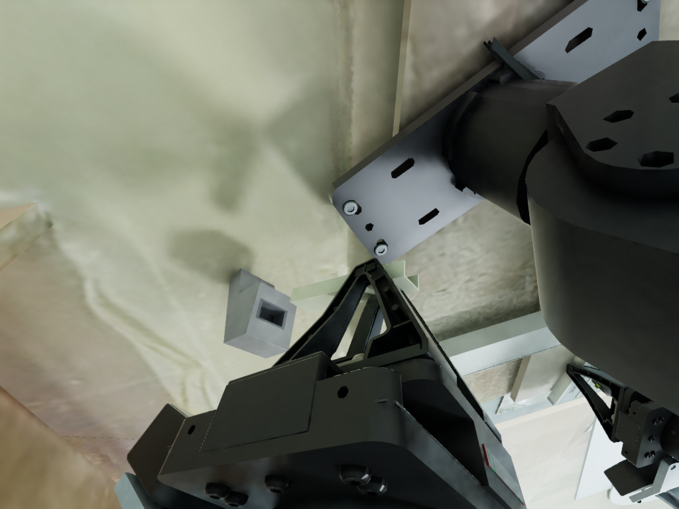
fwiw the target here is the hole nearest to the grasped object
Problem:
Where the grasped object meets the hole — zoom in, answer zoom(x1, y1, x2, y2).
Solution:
zoom(220, 210, 360, 350)
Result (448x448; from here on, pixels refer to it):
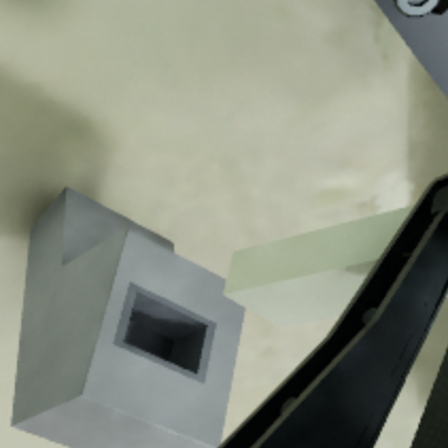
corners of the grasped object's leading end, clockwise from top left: [233, 251], [288, 286], [279, 328], [222, 294]
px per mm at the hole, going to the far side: 3.9
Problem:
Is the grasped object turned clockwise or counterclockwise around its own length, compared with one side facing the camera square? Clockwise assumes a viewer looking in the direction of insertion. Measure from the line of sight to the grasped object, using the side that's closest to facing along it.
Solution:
clockwise
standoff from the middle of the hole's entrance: 29.5 mm
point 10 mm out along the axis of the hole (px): [195, 320]
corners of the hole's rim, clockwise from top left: [137, 291], [207, 325], [197, 374], [123, 342]
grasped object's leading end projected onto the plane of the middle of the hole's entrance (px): [168, 331]
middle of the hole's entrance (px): [167, 333]
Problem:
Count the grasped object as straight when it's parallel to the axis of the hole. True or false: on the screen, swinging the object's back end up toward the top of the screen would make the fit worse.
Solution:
False
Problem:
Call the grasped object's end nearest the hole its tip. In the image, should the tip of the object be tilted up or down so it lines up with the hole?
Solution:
down
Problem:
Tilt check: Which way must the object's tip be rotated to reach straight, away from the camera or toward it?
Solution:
The tip must be rotated 3° away from the camera.
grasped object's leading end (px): [256, 290]
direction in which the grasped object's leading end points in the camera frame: [-0.79, 0.25, 0.56]
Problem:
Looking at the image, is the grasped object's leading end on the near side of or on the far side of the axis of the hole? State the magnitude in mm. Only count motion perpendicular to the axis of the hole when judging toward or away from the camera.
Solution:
0.4 mm to the far side
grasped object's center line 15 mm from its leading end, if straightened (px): [308, 266]
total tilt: 9°
